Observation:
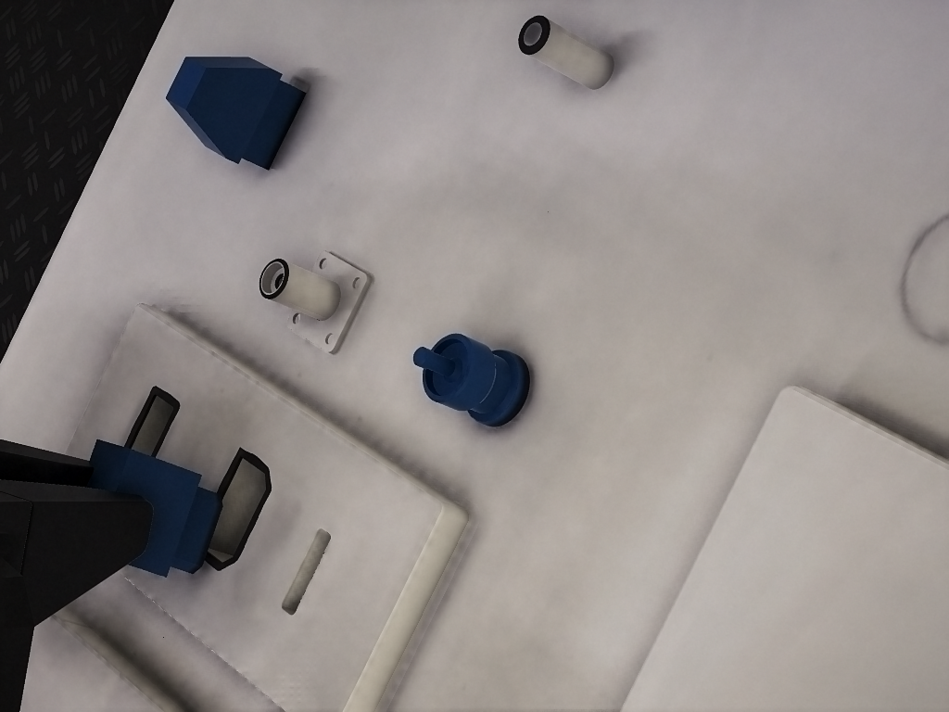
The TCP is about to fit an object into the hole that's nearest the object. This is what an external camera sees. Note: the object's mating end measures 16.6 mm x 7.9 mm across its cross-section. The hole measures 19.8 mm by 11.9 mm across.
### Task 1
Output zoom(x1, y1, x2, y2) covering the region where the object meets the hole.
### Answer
zoom(100, 440, 360, 700)
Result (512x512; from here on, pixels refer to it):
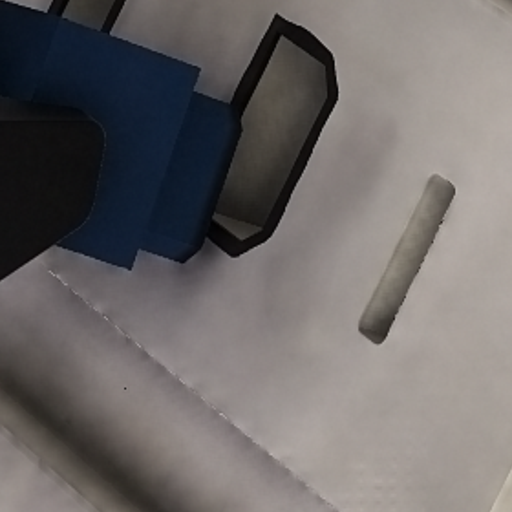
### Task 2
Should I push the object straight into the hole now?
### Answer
Not yet. Roll the object 12° clockwise, as seen from its back end. Shift the object 6.0 mm up in the image and 5.3 mm toward the camera. Then push it straight in.
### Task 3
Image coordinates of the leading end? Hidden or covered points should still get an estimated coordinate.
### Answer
(199, 181)
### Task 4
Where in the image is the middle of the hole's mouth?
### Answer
(264, 140)
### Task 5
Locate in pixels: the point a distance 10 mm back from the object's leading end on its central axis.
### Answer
(123, 155)
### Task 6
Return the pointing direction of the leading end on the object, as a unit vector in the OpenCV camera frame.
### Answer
[0.69, 0.31, 0.65]
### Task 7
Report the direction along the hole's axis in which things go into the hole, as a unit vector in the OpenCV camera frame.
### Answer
[0.69, 0.29, 0.67]
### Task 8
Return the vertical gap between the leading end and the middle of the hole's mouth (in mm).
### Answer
2.0 mm
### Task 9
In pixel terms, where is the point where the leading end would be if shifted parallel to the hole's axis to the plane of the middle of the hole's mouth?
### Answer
(214, 186)
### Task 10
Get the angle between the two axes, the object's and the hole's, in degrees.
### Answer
1°
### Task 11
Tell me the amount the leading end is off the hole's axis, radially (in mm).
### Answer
7.9 mm
